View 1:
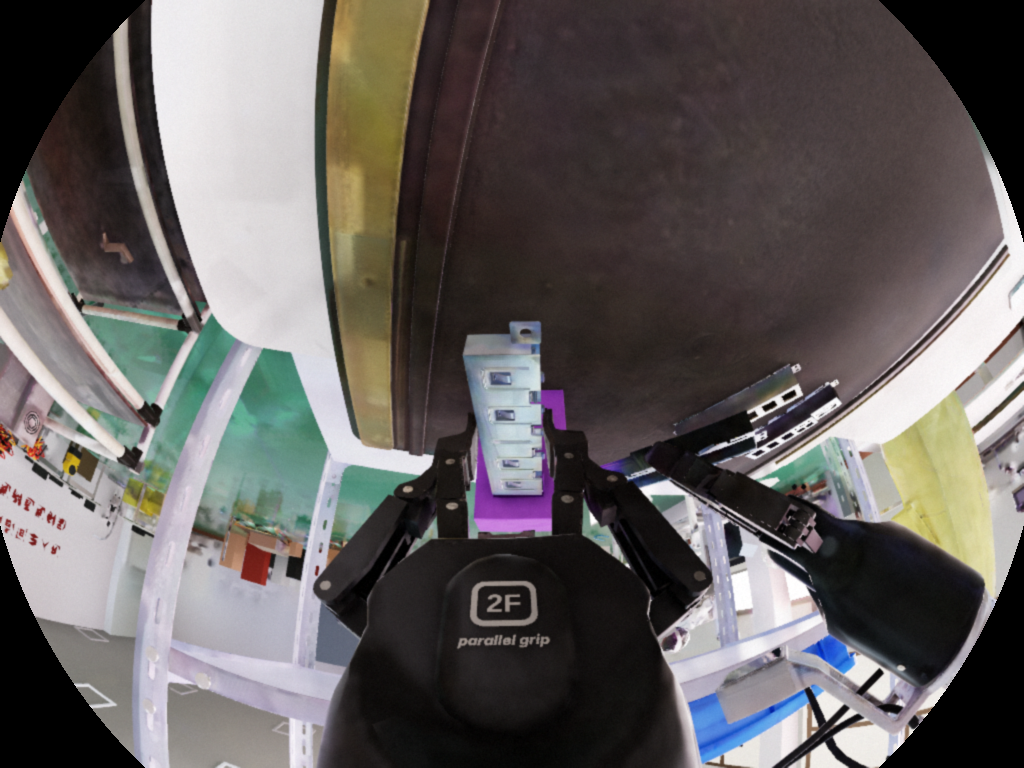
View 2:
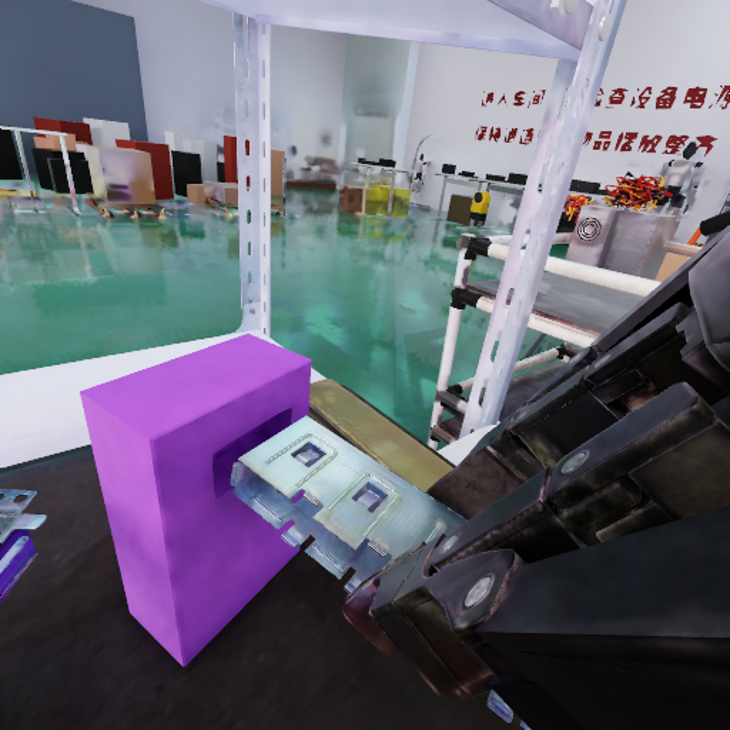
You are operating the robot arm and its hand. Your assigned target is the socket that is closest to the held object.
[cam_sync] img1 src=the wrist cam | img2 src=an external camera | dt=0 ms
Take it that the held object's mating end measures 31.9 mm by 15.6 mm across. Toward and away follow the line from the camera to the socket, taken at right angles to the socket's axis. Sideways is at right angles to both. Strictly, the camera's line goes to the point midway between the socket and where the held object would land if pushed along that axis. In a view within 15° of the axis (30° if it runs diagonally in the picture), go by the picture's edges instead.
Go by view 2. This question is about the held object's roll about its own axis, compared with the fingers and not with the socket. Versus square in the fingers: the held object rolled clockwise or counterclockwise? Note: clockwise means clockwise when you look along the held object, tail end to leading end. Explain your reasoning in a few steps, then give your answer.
Across its leading end, its midline runs from (230, 474) to (299, 428)
Square in the fingers, that would run from (229, 476) to (300, 426)
So it's rolled about 3° clockwise
So: clockwise
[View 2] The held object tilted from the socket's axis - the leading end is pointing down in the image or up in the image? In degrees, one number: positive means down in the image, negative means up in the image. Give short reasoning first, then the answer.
Leading end at (268, 449)
50 mm back along its center line: (394, 546)
If it were straight, that would be at (401, 526)
The difference has a component of 22.2 px down in the image
At about 3.77 px/mm, that's 22.2 / 3.77 = 5.9 mm
Its tail end leans asin(5.9 / 50) = 7° that way, so its leading end points up in the image
So: -7
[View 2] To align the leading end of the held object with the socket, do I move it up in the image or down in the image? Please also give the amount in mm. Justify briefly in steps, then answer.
Leading end at (268, 449), socket at (256, 449)
Gap along the axis ≈ 6.0 mm
Pushed straight in, it lands at (255, 441)
Its miss has a component of 6.5 px up in the image
Scale that way ≈ 3.11 px/mm
Offset = 6.5 / 3.11 = 2.1 mm
So: down, 2.1 mm
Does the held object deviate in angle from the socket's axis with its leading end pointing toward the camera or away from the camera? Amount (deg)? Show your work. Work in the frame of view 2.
If it were straight, the held object would be seen about 57° from end-on
It's seen about 65° from end-on
Its tail end leans 65 - 57 = 8° away from the camera, so its leading end points toward the camera
So: toward, 8 degrees
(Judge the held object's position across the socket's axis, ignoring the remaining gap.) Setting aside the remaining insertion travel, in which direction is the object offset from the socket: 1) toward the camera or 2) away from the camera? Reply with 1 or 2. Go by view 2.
1
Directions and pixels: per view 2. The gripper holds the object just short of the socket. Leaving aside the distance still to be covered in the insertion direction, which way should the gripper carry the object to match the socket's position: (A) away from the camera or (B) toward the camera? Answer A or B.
A
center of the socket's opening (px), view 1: (517, 484)
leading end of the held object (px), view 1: (517, 486)
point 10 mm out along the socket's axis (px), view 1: (516, 478)
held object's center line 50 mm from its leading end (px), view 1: (514, 437)
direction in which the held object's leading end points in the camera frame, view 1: [0.05, 0.74, 0.68]
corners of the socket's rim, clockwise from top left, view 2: (211, 453), (292, 405), (290, 447), (214, 500)
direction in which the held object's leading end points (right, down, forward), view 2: [-0.80, -0.49, 0.35]
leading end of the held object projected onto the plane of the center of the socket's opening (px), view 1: (518, 489)
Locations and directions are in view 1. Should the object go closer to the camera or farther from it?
Farther
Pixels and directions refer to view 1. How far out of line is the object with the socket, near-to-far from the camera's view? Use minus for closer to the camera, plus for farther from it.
-3.5 mm
